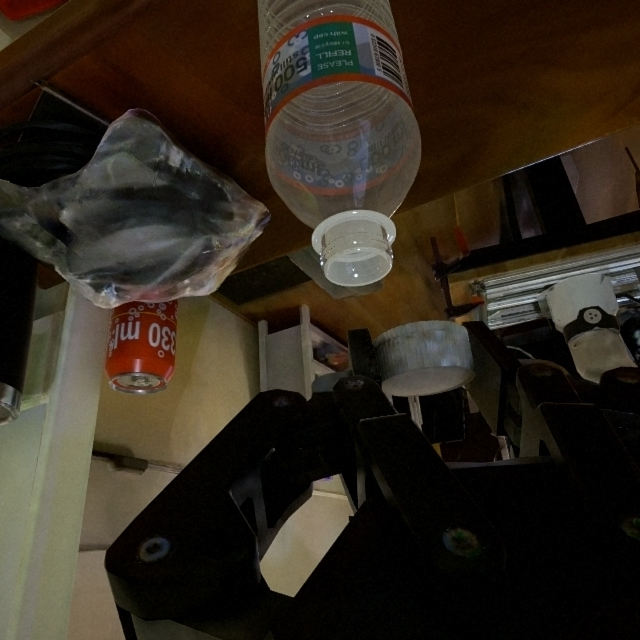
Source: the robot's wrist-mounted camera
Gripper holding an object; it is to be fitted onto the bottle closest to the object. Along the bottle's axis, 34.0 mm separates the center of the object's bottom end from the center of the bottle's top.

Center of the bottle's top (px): [358, 269]
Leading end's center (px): [418, 339]
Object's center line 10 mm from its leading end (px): [424, 369]
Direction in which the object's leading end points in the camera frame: [-0.08, -0.90, 0.43]
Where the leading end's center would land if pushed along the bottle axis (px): [402, 251]
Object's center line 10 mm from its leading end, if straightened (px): [424, 368]

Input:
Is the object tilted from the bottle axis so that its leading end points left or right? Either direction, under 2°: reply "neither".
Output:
neither

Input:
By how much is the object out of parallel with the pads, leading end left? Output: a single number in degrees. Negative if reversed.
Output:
1

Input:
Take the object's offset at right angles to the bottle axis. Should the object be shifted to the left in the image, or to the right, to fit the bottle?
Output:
It should be shifted to the left.

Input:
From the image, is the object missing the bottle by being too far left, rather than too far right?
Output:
No

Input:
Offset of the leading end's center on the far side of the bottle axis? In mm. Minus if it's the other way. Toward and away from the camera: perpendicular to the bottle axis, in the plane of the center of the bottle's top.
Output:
-6.8

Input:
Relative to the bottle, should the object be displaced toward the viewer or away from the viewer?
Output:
Away from the viewer
